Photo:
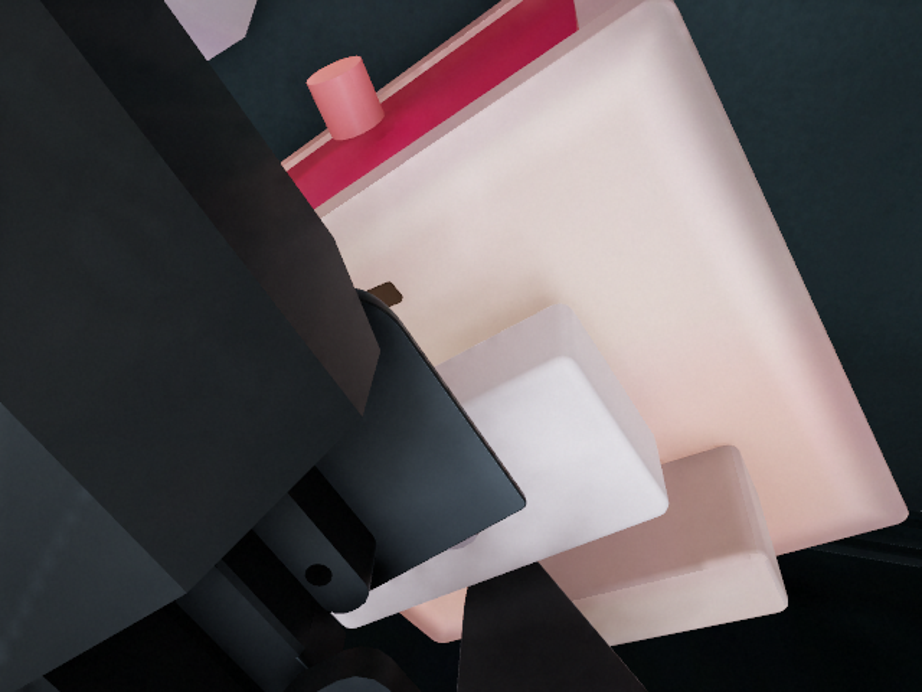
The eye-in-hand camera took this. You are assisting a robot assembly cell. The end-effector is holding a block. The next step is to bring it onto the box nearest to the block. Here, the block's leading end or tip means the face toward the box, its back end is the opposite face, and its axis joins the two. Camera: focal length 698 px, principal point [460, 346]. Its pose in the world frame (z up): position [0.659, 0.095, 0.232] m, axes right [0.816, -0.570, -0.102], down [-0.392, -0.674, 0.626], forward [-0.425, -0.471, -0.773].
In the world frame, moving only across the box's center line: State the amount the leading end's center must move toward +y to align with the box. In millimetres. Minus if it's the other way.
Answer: -21.5
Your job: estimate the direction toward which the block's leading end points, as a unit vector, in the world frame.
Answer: [-0.08, -0.11, -0.99]
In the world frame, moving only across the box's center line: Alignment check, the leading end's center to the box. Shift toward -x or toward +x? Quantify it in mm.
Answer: -x, 0.2 mm
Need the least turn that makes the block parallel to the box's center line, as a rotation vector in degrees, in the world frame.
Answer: [7, -5, 0]
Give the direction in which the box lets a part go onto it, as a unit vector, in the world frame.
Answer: [0.00, 0.00, -1.00]
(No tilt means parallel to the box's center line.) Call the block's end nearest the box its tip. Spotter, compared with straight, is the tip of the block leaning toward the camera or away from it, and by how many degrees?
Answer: Away from the camera, 8°
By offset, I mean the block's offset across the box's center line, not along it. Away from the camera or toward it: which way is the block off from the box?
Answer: toward
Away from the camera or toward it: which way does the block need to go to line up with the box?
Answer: away
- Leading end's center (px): [453, 446]
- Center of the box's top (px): [509, 443]
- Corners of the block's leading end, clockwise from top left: [265, 451], [565, 295], [658, 439], [369, 559]
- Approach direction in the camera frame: [0.10, -0.63, 0.77]
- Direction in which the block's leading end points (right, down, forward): [0.10, -0.51, 0.85]
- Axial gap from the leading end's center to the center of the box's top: 18.8 mm
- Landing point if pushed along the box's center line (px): [462, 388]
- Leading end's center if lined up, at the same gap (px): [505, 501]
